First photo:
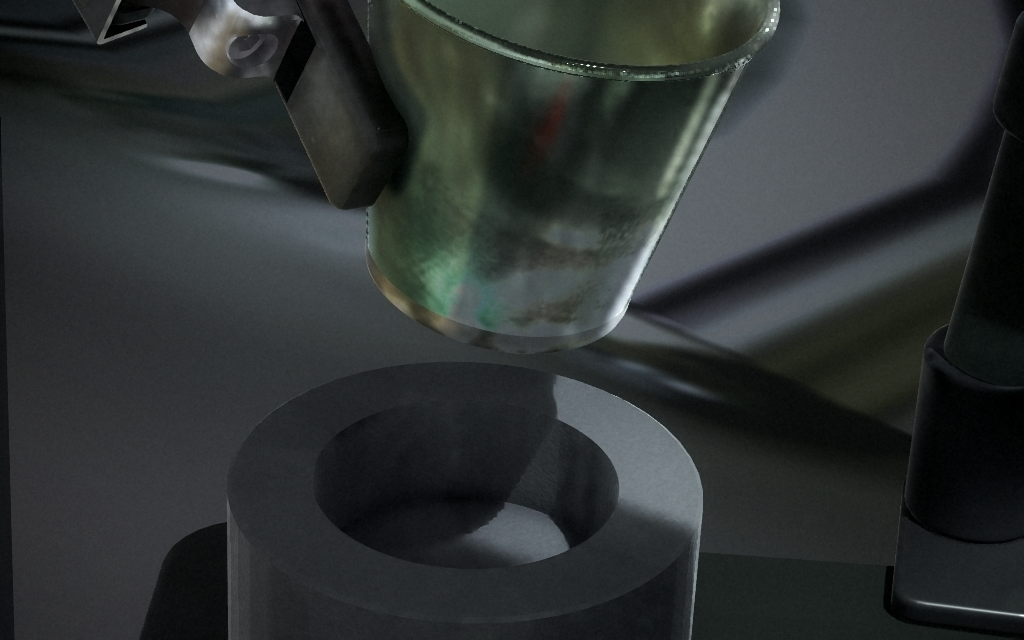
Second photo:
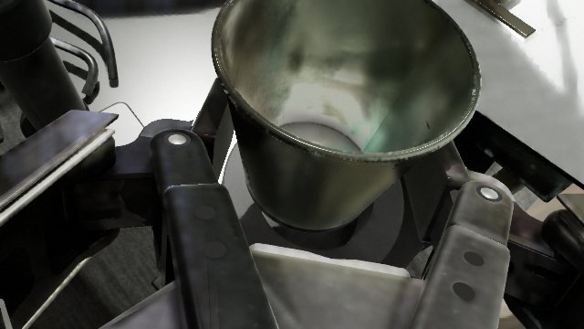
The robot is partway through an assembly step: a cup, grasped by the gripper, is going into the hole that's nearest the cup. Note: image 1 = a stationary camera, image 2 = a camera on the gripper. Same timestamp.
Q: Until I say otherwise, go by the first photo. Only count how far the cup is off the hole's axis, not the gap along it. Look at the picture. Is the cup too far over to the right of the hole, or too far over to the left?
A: right
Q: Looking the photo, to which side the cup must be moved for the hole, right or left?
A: Left
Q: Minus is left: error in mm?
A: 3.7 mm
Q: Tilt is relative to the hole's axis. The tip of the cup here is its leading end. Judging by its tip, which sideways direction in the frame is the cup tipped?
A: Left
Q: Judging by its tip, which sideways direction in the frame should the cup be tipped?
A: Right
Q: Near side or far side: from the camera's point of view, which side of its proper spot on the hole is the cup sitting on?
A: Far side
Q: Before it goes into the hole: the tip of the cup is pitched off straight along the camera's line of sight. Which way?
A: Away from the lens
